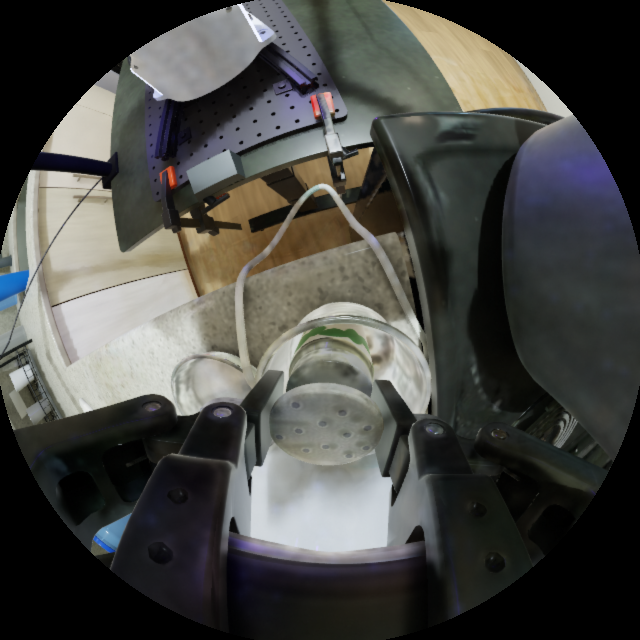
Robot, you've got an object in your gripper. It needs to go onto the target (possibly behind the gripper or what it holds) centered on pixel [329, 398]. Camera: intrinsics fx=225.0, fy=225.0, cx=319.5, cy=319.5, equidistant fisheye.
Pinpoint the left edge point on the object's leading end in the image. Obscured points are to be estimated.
(270, 418)
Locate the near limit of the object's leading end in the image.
(330, 381)
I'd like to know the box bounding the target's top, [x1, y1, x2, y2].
[285, 360, 373, 429]
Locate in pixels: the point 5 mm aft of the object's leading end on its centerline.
(325, 436)
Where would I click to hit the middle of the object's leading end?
(325, 425)
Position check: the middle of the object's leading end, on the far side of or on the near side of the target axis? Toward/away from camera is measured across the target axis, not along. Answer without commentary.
Near side
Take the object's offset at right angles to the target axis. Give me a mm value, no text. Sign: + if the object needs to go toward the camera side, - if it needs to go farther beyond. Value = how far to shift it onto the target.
-8
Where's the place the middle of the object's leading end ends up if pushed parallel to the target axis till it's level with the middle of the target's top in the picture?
(330, 384)
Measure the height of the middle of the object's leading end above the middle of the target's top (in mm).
26 mm
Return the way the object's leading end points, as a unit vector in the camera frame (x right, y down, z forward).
[0.07, -0.35, 0.93]
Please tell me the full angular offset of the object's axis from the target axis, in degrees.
3°
